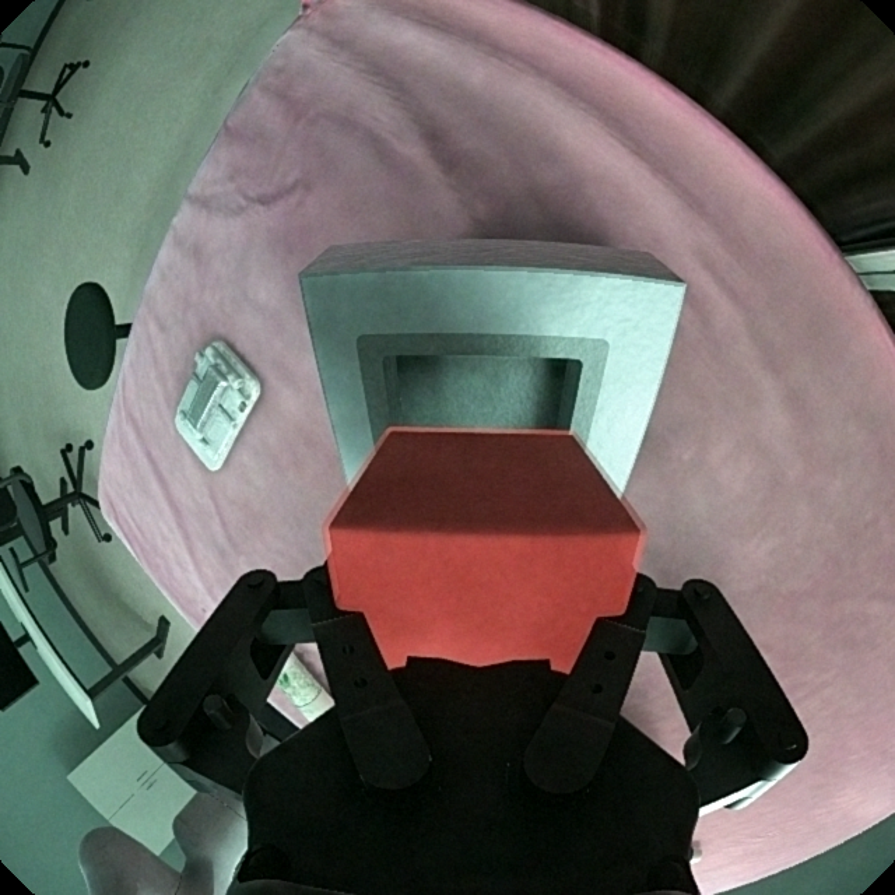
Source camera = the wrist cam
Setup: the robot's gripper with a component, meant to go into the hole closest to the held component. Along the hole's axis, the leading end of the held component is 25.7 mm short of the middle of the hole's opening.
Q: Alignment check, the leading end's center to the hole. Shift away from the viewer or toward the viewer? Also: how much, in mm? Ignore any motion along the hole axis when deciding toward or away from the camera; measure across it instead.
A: Toward, 19 mm

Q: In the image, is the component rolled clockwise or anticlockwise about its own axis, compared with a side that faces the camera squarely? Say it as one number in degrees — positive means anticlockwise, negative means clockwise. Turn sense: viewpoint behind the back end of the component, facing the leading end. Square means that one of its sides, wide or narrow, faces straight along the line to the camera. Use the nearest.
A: -1

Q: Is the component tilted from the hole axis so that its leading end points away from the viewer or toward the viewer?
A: Away

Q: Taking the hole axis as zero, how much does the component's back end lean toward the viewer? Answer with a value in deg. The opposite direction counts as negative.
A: +22

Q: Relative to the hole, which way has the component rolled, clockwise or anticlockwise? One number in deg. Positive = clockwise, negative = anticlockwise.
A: 0

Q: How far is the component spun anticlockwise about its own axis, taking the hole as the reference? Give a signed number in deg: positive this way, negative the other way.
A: 0

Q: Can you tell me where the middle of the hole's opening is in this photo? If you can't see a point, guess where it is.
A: (480, 434)

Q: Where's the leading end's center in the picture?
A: (479, 513)

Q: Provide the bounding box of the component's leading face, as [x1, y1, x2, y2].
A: [386, 425, 577, 585]

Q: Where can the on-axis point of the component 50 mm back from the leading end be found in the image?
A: (478, 596)

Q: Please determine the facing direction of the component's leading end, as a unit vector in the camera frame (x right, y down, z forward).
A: [0.07, -0.33, 0.94]

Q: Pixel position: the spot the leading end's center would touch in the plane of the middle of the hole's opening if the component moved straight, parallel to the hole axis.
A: (480, 467)

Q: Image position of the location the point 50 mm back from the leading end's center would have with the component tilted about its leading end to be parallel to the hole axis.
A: (476, 633)
